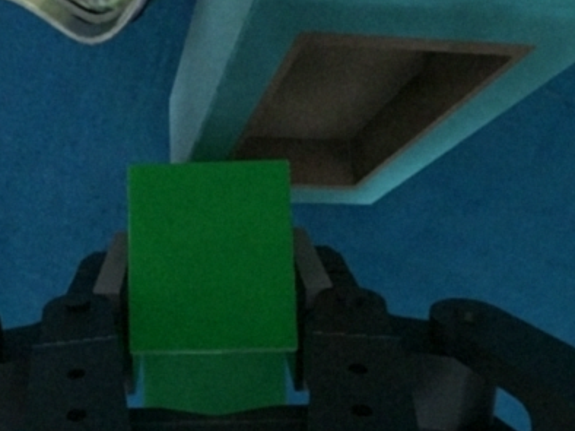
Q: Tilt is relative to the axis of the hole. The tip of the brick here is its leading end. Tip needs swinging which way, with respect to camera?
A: Away from the camera.
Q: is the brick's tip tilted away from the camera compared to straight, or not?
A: no
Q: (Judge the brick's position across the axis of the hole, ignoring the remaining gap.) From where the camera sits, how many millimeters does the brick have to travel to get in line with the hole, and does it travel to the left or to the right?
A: 28.1 mm, to the right
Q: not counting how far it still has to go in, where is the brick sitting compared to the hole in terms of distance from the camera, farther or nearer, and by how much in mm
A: farther, 21.0 mm
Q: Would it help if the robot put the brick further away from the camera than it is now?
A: No
